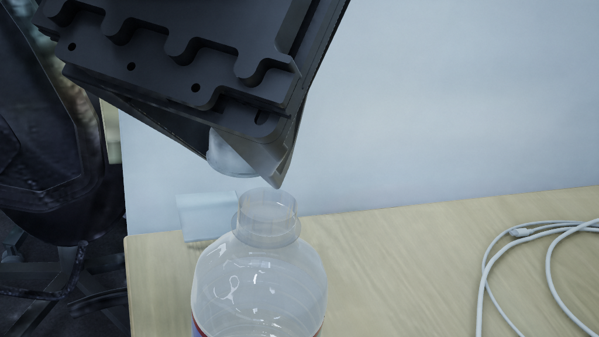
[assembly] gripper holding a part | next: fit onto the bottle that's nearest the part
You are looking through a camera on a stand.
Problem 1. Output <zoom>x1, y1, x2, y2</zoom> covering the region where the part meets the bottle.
<zoom>160, 50, 340, 230</zoom>
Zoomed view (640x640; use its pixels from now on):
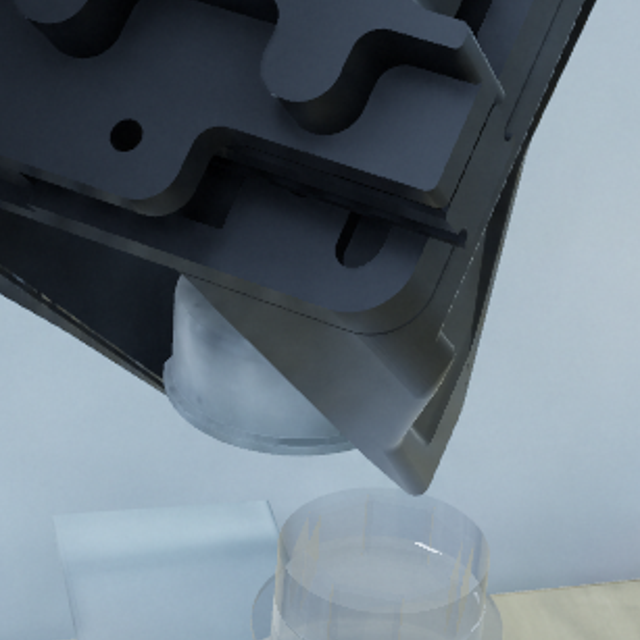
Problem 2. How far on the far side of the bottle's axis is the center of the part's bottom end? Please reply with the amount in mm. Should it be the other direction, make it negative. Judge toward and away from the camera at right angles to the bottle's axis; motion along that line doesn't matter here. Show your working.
Leading end at (294, 381), bottle at (385, 545)
Gap along the axis ≈ 23.1 mm
Pushed straight on, it lands at (285, 548)
Its miss has a component of 9.0 px closer to the camera
Scale that way ≈ 5.03 px/mm
Offset = 9.0 / 5.03 = 1.8 mm
=> -1.8
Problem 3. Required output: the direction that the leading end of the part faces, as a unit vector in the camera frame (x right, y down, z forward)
[-0.09, 0.82, 0.57]
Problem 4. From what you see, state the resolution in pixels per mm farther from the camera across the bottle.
5.0
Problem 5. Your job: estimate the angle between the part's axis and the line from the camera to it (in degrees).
56°
